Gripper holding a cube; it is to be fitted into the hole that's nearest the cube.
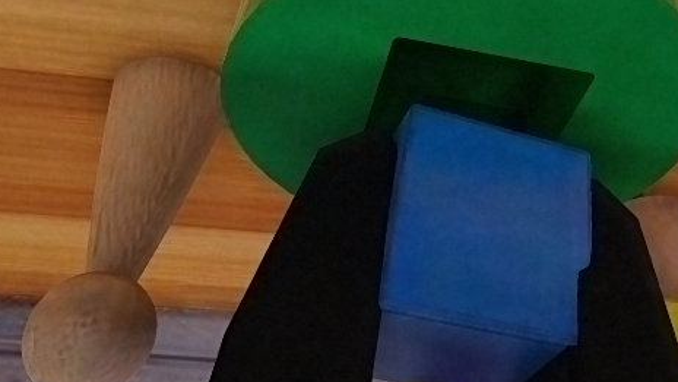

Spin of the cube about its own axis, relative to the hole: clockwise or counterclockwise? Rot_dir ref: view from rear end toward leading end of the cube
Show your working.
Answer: Across its leading end, its midline runs from (382, 148) to (549, 191)
Matched to the hole, that would run from (380, 152) to (552, 188)
So it's rolled about 6° clockwise
Final answer: Clockwise
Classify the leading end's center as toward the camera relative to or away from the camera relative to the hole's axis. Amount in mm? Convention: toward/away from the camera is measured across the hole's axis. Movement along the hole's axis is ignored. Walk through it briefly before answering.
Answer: Leading end at (468, 170), hole at (468, 121)
Gap along the axis ≈ 6.0 mm
Pushed straight in, it lands at (468, 139)
Its miss has a component of 17.6 px away from the camera
Scale that way ≈ 3.64 px/mm
Offset = 17.6 / 3.64 = 4.8 mm
Final answer: Away, 4.8 mm
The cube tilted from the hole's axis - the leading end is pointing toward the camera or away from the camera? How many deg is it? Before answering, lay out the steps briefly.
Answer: Leading end at (468, 170)
20 mm back along its center line: (455, 296)
If it were straight, that would be at (466, 292)
The difference has a component of 4.9 px away from the camera
At about 3.19 px/mm, that's 4.9 / 3.19 = 1.5 mm
Its rear end leans asin(1.5 / 20) = 4° that way, so its leading end points toward the camera
Final answer: Toward, 4°
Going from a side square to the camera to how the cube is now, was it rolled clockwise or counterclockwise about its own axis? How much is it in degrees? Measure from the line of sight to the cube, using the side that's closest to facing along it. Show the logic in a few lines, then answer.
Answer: Across its leading end, its midline runs from (382, 148) to (549, 191)
Square to the camera, that would run from (378, 161) to (557, 179)
So it's rolled about 18° clockwise
Final answer: Clockwise, 18°
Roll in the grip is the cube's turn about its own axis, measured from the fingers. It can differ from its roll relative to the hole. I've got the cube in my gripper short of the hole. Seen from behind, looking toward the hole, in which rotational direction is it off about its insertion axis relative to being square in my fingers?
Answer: Clockwise
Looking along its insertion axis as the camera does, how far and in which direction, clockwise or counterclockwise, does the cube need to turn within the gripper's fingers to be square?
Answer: It needs to turn 6° counterclockwise in the fingers.
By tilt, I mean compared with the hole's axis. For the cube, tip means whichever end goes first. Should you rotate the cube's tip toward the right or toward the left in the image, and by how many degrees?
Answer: Toward the left, 5°
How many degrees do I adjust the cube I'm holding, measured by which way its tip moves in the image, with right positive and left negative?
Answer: -5°
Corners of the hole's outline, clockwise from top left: (394, 36), (597, 74), (527, 189), (353, 163)
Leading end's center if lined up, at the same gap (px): (467, 153)
